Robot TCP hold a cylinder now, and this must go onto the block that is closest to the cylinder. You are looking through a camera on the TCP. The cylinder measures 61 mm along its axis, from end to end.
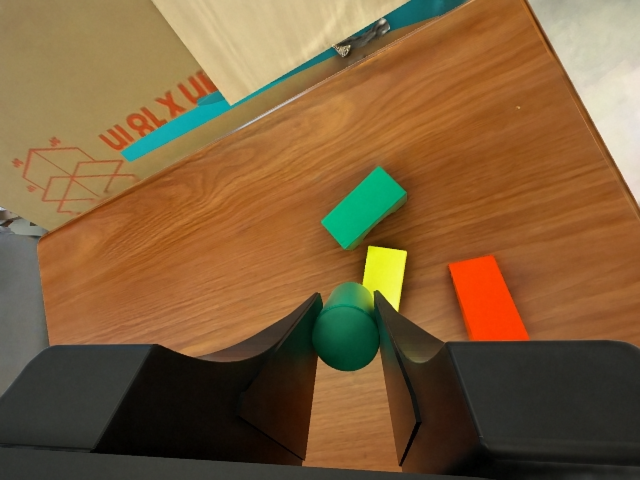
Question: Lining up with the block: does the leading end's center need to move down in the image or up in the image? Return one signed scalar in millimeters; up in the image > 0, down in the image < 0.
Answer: 8

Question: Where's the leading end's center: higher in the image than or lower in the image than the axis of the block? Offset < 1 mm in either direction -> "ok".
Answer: lower

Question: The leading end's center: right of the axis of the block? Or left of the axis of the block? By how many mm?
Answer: left, 17 mm

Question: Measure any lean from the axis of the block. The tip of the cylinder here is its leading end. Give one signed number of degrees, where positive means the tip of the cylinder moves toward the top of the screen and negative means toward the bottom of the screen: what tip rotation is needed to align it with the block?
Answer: -5.3

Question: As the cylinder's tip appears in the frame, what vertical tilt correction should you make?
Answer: Tip tilted down
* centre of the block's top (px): (381, 287)
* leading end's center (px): (351, 304)
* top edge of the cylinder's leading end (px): (350, 281)
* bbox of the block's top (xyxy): [356, 245, 407, 332]
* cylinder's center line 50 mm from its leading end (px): (347, 332)
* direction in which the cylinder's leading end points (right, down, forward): [0.15, -0.03, 0.99]
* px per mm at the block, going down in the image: 1.3

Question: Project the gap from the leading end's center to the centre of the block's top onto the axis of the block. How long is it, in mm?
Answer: Hard to tell when looking along the axis: roughly 13 to 35 mm. A side view would help.
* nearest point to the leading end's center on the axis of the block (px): (376, 292)
